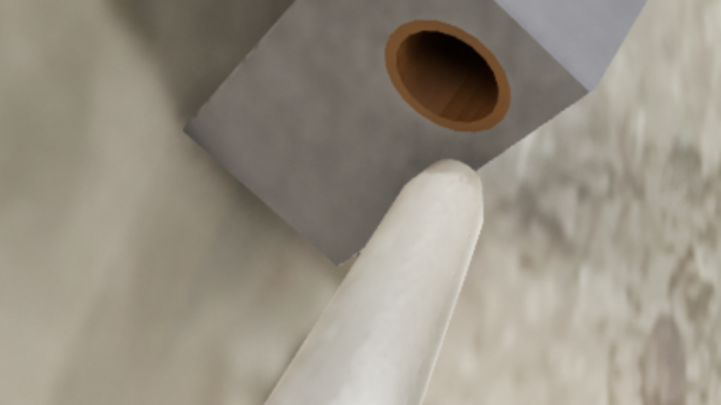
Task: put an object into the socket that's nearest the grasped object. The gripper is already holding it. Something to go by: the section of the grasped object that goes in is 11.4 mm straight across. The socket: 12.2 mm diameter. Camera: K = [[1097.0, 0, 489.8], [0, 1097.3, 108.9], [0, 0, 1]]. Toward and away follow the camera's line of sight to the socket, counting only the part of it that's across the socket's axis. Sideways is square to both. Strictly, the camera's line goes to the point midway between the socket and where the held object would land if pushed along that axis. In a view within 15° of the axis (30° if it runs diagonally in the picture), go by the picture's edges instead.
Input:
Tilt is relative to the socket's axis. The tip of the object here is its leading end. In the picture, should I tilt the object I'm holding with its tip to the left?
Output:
No

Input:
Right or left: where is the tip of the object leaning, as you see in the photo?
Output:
left

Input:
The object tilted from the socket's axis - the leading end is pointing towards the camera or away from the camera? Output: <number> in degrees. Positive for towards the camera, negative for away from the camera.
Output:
-9

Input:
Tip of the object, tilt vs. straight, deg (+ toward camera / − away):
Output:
-9°

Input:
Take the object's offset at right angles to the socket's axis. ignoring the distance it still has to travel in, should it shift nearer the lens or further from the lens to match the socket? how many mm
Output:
nearer the lens, 7.2 mm
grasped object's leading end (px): [456, 178]
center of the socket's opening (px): [446, 77]
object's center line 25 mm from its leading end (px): [375, 346]
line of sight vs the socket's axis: 47°
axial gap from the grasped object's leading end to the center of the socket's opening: 4.8 mm
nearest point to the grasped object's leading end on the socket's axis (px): [426, 105]
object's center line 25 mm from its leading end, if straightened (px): [340, 352]
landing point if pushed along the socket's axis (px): [474, 150]
